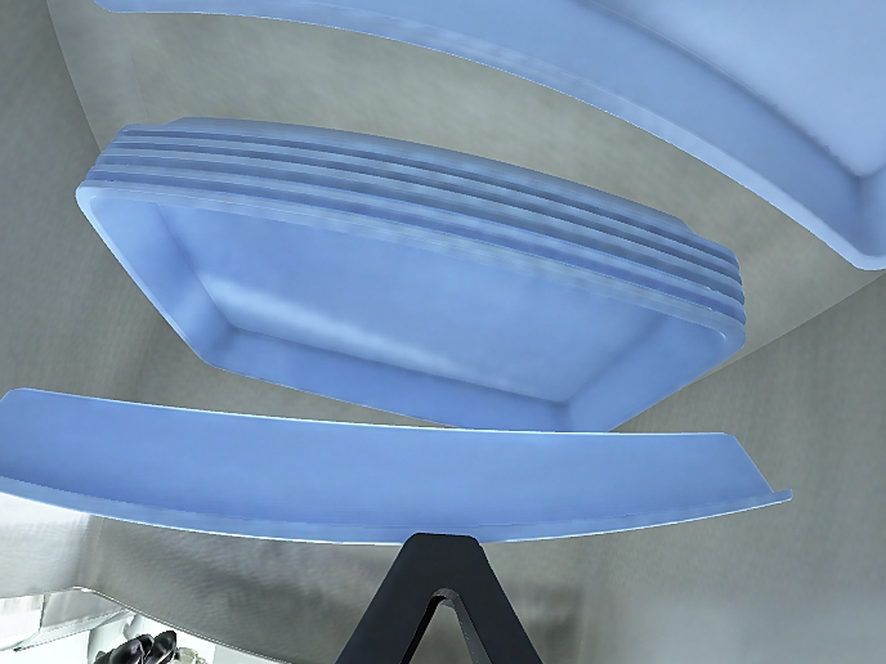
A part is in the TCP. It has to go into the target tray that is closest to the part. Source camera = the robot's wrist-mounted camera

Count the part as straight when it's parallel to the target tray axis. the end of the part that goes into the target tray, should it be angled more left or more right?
right

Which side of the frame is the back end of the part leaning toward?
Right

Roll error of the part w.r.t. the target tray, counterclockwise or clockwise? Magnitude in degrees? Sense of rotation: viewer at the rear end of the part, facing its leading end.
Clockwise, 9°

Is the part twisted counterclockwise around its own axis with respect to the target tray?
No

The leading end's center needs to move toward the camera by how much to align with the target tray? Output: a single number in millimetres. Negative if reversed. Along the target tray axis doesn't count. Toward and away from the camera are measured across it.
-15.3

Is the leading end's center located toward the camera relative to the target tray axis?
Yes
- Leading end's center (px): [379, 469]
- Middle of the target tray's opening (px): [380, 355]
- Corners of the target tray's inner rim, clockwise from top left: [77, 194], [741, 338], [569, 448], [209, 364]
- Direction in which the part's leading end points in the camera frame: [-0.02, -0.93, 0.38]
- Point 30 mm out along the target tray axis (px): [366, 409]
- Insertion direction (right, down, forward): [0.19, -0.89, 0.41]
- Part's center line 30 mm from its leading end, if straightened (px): [364, 535]
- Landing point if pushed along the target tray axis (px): [408, 350]
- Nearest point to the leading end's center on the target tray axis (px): [351, 467]
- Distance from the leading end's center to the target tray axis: 19.9 mm
